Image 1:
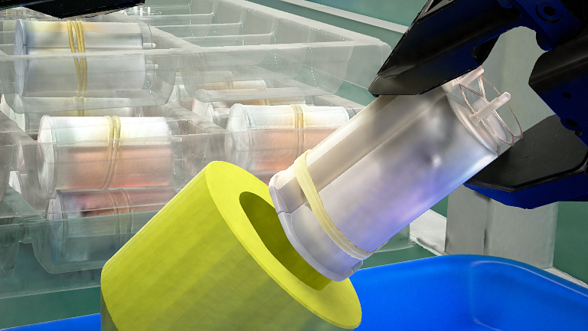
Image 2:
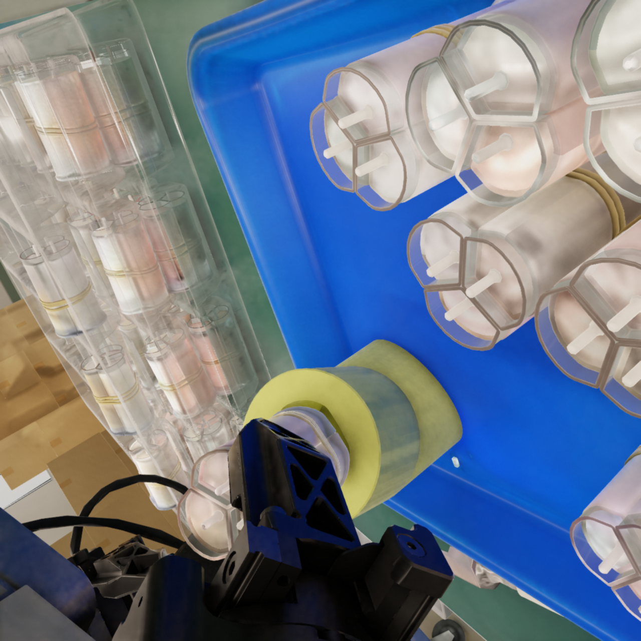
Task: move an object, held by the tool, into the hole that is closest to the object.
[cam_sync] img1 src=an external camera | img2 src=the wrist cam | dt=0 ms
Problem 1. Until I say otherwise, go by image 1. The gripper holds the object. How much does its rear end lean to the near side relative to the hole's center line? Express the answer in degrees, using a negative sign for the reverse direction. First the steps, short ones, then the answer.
If it were straight, the object would be seen about 75° from end-on
It's seen about 65° from end-on
Its rear end leans 75 - 65 = 10° to the near side, so its leading end points to the far side
Answer: 10
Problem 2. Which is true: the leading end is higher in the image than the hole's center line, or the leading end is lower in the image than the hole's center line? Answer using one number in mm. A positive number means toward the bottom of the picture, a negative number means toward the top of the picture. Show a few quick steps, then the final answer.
Leading end at x=314, y=227, hole at x=286, y=241
Gap along the axis ≈ 10.0 mm
Pushed straight in, it lands at x=290, y=249
Its miss has a component of 8.7 px toward the bottom of the picture
Scale that way ≈ 3.38 px/mm
Offset = 8.7 / 3.38 = 2.6 mm
Answer: 2.6
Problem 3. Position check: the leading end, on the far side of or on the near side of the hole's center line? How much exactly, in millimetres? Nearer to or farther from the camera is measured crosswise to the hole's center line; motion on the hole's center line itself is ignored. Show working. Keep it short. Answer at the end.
Image 1: leading end at x=314, y=227, hole at x=286, y=241
Image 2: leading end at x=302, y=455, hole at x=306, y=448
Let g be the gap along the axis, d the offset away from image 1's camera, and s the offset downward in image 1
s ≈ 2.6 mm
In image 1 it looks 8.7 mm out along the axis: 0.96 g + 0.28 d = 8.7
In image 2 it looks 2.0 mm across the axis (down is positive): -0.93 d - 0.36 s = 2.0
Solving: g = 10.0 mm, d = -3.2 mm
Answer: 3.2 mm to the near side
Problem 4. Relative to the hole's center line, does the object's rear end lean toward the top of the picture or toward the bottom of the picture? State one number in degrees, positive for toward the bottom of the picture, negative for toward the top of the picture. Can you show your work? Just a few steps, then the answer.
Leading end at x=314, y=227
50 mm back along its center line: x=445, y=127
If it were straight, that would be at x=440, y=111
The difference has a component of 14.4 px toward the bottom of the picture
At about 3.59 px/mm, that's 14.4 / 3.59 = 4.0 mm
Its rear end leans asin(4.0 / 50) = 5° that way, so its leading end points toward the top of the picture
Answer: 5
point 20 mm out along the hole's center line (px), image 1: x=334, y=196
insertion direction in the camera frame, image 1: [-0.71, 0.67, 0.23]
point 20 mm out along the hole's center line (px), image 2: x=279, y=456
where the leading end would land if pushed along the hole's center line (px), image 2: x=314, y=451
